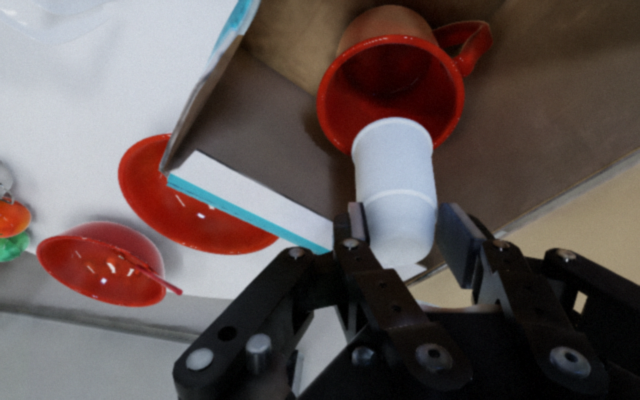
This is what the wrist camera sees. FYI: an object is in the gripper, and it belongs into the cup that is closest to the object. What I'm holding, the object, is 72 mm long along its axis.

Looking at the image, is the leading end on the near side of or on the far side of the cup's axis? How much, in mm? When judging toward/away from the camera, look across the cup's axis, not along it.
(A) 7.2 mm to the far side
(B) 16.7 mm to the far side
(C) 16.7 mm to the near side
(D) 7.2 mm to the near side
A

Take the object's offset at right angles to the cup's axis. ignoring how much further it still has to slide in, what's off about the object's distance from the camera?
it's too far

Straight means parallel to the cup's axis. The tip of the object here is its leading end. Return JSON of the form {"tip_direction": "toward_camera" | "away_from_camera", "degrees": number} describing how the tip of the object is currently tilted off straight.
{"tip_direction": "toward_camera", "degrees": 2}

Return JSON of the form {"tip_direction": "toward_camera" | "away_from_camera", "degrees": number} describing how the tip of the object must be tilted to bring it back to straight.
{"tip_direction": "away_from_camera", "degrees": 2}

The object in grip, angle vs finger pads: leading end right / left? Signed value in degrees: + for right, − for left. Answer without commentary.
4
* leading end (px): (391, 149)
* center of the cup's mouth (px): (388, 109)
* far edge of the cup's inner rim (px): (390, 161)
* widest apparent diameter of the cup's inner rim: 136 px
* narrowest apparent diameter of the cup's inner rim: 116 px
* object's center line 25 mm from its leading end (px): (393, 179)
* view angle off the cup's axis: 31°
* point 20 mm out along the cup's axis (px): (388, 128)
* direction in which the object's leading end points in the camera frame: [0.08, -0.73, 0.68]
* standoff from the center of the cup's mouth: 30.9 mm
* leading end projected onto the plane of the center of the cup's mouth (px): (389, 119)
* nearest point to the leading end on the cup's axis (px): (389, 139)
